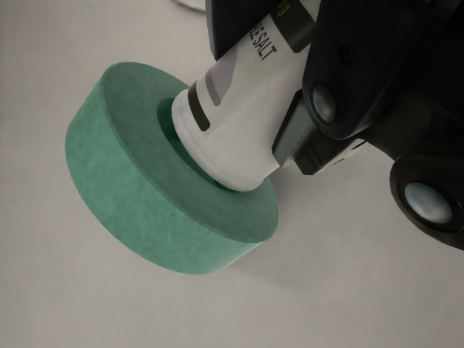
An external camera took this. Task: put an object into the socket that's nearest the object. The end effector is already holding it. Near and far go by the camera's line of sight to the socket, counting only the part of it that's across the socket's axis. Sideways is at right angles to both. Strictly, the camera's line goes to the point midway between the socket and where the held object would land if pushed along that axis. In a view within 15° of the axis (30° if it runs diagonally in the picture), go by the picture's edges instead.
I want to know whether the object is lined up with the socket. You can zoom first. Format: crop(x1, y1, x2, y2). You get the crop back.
crop(100, 50, 330, 280)
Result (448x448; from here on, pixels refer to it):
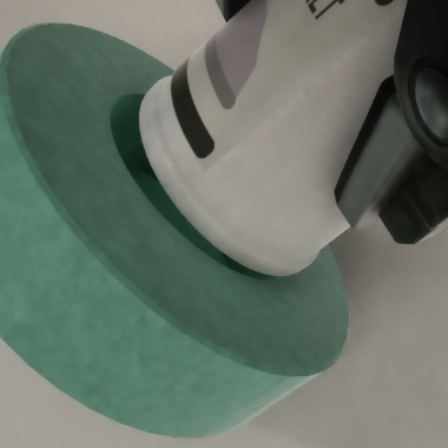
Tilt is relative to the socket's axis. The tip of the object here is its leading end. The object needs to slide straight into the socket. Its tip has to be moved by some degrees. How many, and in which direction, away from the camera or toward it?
5.5 degrees, toward the camera.
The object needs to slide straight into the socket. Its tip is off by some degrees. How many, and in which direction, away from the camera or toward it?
5.5 degrees, away from the camera.
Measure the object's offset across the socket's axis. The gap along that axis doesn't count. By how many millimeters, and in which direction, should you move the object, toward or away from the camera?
2.4 mm toward the camera
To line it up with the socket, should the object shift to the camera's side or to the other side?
the camera's side
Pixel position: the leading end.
(230, 179)
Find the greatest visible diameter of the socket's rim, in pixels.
242 px
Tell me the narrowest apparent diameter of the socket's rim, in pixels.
96 px
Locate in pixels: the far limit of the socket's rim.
(239, 156)
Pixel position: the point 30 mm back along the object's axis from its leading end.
(354, 78)
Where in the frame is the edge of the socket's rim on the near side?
(168, 222)
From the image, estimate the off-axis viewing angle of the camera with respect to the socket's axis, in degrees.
66.8°
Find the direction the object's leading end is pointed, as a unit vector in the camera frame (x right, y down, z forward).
[-0.72, 0.51, 0.48]
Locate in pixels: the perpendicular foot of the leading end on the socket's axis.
(219, 174)
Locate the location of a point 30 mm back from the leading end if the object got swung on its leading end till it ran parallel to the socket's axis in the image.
(348, 67)
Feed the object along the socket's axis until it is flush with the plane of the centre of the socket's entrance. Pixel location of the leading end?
(222, 187)
